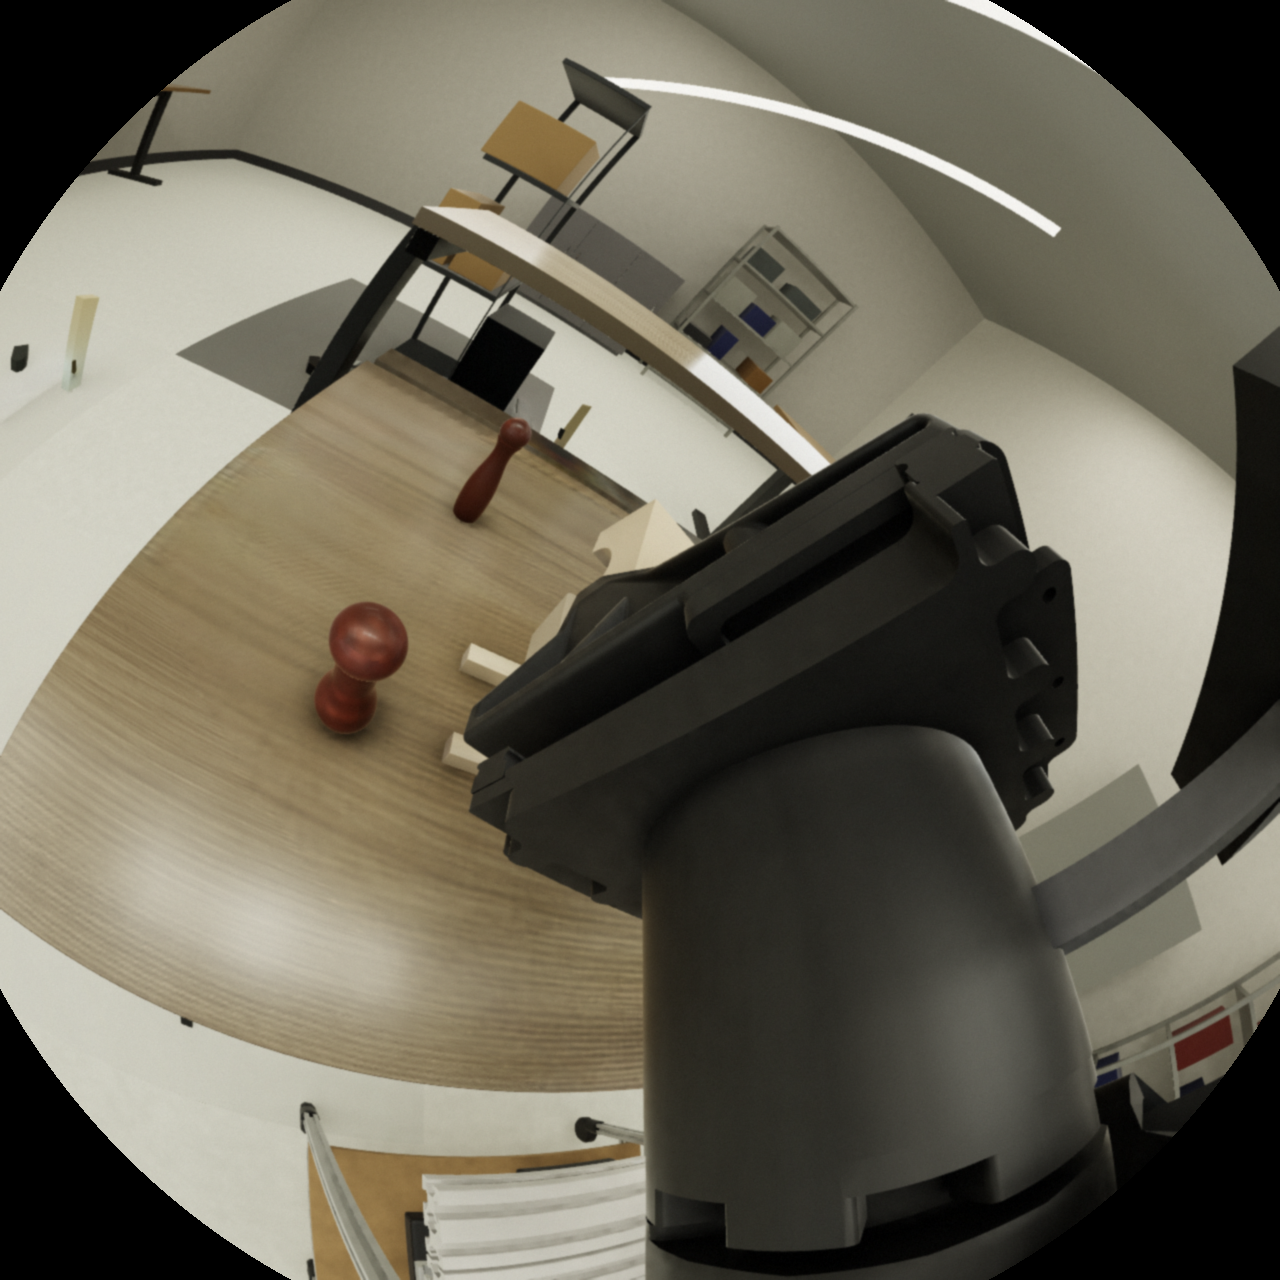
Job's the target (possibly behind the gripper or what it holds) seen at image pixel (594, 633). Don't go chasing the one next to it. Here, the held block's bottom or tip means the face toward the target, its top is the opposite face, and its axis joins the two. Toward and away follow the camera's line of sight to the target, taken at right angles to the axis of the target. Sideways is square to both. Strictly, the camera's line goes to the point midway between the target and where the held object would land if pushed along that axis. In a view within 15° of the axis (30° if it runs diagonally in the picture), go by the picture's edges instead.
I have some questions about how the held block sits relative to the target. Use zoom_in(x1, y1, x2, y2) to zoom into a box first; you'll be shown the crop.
zoom_in(450, 460, 690, 700)
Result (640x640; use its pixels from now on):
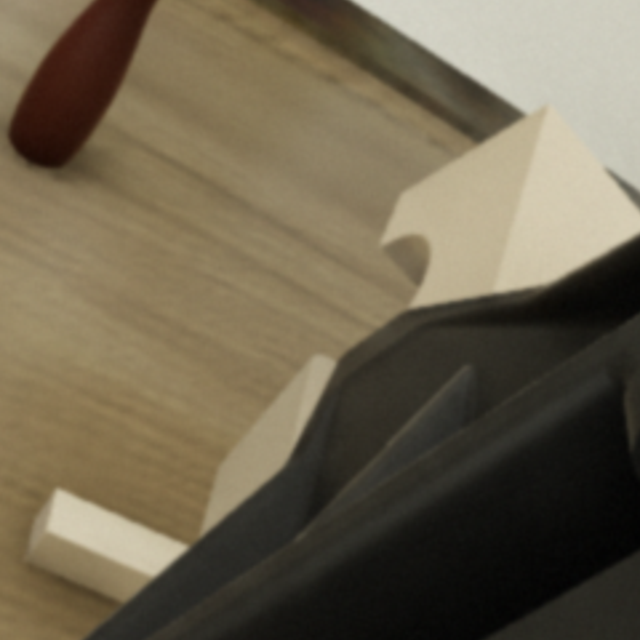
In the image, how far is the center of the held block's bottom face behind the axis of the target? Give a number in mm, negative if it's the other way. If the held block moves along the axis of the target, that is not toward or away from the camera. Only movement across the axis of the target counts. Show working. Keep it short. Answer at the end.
Bottom at (417, 390), target at (384, 462)
Gap along the axis ≈ 10.6 mm
Pushed straight on, it lands at (374, 434)
Its miss has a component of 12.7 px away from the viewer
Scale that way ≈ 4.22 px/mm
Offset = 12.7 / 4.22 = 3.0 mm
Final answer: 3.0
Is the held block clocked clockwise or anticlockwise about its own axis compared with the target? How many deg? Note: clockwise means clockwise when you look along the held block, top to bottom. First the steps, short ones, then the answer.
Across its bottom, its midline runs from (347, 320) to (483, 455)
Matched to the target, that would run from (346, 325) to (484, 451)
So it's rolled about 4° clockwise
Final answer: clockwise, 4°
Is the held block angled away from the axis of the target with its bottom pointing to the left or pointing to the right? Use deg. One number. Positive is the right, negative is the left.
-15
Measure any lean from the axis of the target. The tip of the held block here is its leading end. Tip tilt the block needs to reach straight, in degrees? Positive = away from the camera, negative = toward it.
-2°
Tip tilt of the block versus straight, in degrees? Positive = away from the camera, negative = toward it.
+2°
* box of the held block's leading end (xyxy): [282, 194, 518, 623]
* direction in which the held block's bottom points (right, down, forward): [-0.77, 0.35, 0.54]
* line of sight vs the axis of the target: 53°
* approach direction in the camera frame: [-0.61, 0.56, 0.56]
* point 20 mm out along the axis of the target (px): (469, 376)
